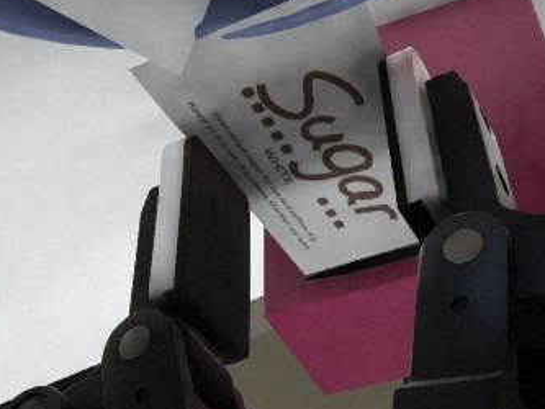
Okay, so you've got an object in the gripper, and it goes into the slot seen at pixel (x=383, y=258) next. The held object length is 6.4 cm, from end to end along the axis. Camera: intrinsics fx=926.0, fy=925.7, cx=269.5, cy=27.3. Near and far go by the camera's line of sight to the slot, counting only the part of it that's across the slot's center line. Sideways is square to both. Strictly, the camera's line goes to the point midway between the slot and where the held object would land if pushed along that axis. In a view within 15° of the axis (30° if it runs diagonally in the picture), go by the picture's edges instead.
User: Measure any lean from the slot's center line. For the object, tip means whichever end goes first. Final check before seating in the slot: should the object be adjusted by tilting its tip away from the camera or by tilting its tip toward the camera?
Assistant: It should be adjusted by tilting its tip 4° away from the camera.

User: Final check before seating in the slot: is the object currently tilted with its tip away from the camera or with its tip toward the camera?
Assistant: It is tilted with its tip 4° toward the camera.

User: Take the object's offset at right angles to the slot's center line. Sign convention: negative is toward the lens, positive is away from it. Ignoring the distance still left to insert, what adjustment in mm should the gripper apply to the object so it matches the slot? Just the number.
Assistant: 6.8
